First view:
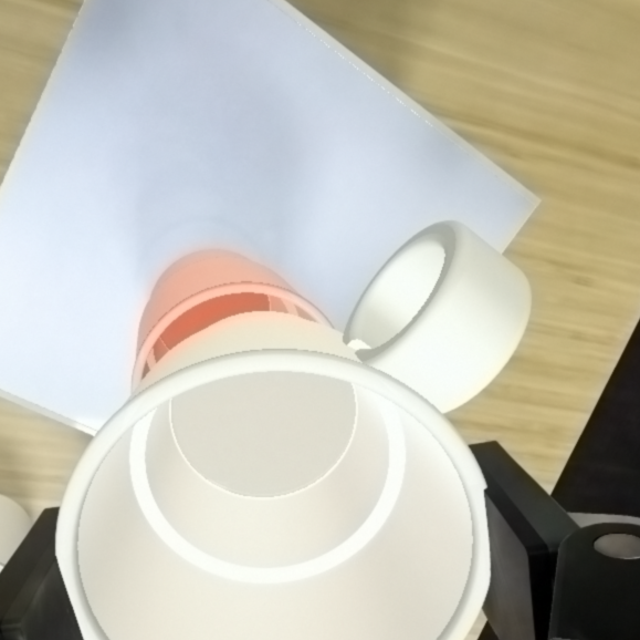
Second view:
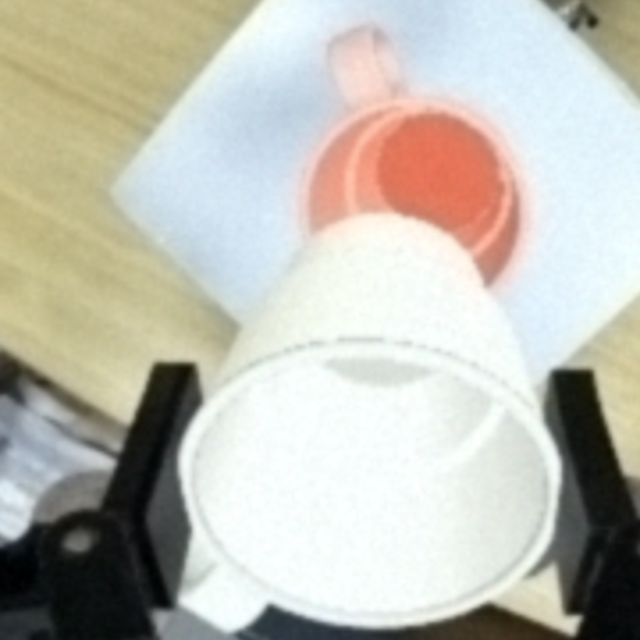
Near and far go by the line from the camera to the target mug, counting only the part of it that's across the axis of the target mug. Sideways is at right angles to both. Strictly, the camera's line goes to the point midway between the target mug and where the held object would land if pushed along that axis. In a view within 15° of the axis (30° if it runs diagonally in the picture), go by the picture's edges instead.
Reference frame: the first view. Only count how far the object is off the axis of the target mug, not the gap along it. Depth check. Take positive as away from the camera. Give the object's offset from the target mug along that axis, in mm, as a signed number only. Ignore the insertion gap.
-12.5
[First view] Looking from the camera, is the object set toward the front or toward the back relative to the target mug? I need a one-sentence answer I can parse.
It is set toward the front.
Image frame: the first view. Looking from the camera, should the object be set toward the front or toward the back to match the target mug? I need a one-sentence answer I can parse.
It should be set toward the back.
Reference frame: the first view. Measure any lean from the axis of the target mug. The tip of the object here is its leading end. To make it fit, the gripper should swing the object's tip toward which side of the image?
Left
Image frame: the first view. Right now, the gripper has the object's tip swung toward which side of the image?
Right
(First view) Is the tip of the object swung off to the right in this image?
Yes.
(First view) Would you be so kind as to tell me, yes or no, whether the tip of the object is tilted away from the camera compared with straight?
Yes
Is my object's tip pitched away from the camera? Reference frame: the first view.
Yes.
